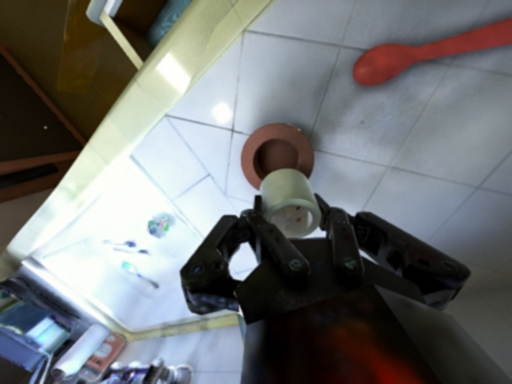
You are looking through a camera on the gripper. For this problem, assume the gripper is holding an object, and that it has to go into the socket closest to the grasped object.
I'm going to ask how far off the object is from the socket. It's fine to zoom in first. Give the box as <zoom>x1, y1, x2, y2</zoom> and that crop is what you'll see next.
<zoom>200, 100, 340, 240</zoom>
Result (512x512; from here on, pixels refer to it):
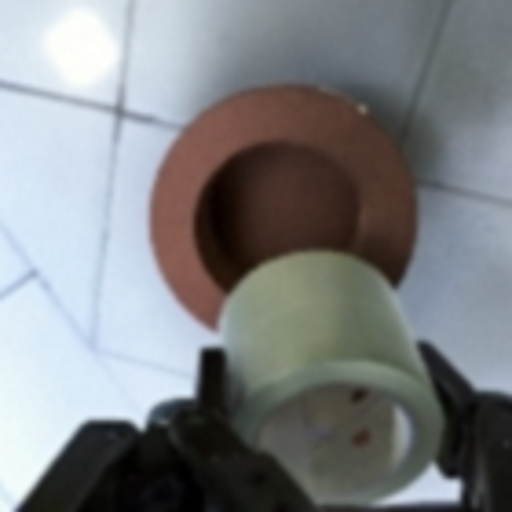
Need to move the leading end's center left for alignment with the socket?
Yes
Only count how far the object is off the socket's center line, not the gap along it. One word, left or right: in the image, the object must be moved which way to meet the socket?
left
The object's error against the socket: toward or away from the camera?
Away
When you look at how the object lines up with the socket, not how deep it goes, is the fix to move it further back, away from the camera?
No
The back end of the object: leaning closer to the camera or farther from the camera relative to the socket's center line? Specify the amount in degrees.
12° farther
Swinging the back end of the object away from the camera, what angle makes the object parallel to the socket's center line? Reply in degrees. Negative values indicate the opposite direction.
-12
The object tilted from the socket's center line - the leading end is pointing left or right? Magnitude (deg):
12° left
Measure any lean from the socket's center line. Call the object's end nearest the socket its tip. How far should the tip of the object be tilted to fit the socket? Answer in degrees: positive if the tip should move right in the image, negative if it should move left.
+12°
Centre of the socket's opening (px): [277, 231]
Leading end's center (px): [307, 329]
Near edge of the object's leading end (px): [328, 250]
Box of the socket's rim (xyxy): [193, 140, 365, 310]
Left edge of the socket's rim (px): [192, 218]
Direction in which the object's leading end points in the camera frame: [0.01, -0.62, 0.79]
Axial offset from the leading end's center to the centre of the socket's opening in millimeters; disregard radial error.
Can't tell exactly from nearly end-on: about 15 to 35 mm. A look from the side would settle it.
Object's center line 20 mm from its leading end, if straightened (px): [305, 357]
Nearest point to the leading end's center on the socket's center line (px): [271, 248]
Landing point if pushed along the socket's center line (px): [309, 304]
